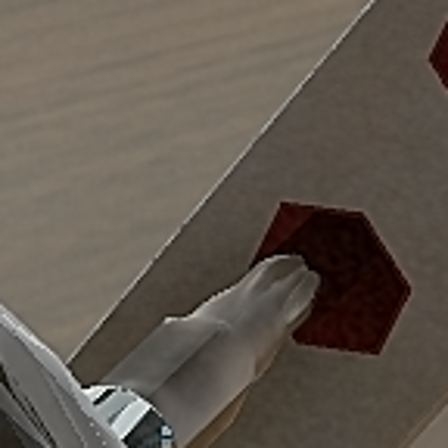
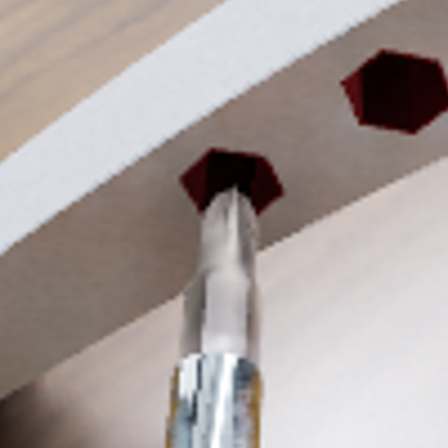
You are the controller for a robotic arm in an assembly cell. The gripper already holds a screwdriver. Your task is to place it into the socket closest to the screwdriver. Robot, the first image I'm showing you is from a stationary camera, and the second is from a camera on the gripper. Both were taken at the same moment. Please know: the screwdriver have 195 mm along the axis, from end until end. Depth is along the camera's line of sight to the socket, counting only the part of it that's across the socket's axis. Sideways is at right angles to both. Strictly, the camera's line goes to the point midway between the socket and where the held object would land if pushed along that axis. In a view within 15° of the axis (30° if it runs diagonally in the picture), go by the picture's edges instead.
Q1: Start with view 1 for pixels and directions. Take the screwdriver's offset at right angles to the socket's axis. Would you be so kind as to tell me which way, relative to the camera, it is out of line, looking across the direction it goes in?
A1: Toward the camera

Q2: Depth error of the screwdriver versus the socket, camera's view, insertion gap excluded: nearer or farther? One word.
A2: nearer

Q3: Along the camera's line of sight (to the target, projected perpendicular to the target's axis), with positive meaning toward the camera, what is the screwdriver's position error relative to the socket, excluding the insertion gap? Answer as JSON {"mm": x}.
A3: {"mm": 1.5}

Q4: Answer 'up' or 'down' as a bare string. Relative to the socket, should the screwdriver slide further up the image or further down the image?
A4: down
